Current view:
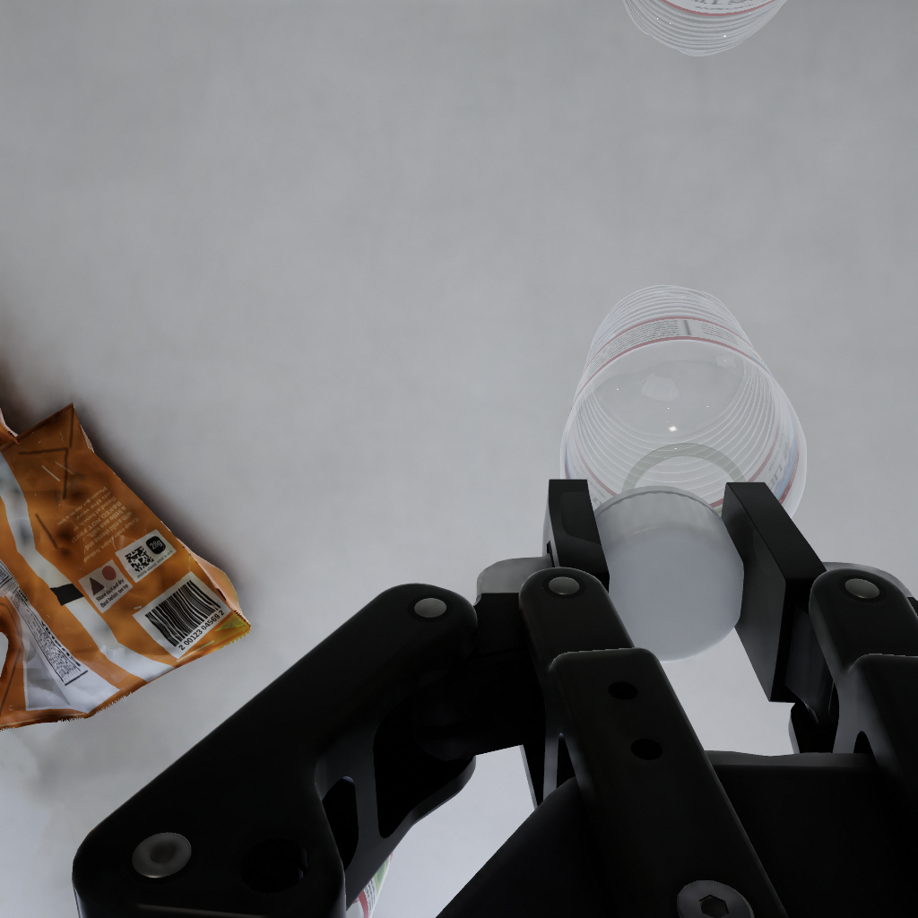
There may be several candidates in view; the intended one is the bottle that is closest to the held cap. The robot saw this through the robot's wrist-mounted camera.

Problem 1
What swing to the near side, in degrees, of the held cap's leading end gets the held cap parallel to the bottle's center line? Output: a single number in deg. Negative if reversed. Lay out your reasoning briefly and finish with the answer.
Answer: If it were straight, the held cap would be seen about 23° from end-on
It's seen about 29° from end-on
Its tail end leans 29 - 23 = 6° to the far side, so its leading end points to the near side
Final answer: -6

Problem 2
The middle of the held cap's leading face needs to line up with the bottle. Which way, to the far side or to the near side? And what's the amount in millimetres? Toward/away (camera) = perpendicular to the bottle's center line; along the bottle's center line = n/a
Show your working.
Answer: Leading end at [651, 555], bottle at [684, 506]
Gap along the axis ≈ 46.2 mm
Pushed straight on, it lands at [648, 477]
Its miss has a component of 31.5 px to the near side
Scale that way ≈ 4.1 px/mm
Offset = 31.5 / 4.1 = 7.7 mm
Final answer: far side, 7.7 mm

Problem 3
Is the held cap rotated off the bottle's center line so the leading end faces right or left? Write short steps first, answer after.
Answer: Leading end at [651, 555]
10 mm back along its center line: [660, 582]
If it were straight, that would be at [651, 578]
The difference has a component of 8.5 px right
At about 5.92 px/mm, that's 8.5 / 5.92 = 1.4 mm
Its tail end leans asin(1.4 / 10) = 8° that way, so its leading end points left
Final answer: left

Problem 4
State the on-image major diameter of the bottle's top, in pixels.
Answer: 132 px

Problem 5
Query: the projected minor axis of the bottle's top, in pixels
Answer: 120 px

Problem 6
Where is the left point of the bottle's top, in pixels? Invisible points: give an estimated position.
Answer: [619, 510]

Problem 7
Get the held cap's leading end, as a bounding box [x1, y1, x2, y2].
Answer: [574, 485, 729, 620]

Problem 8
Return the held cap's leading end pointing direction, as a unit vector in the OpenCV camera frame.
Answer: [0.03, -0.37, 0.93]

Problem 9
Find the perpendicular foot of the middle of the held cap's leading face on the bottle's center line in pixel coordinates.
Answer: [696, 591]
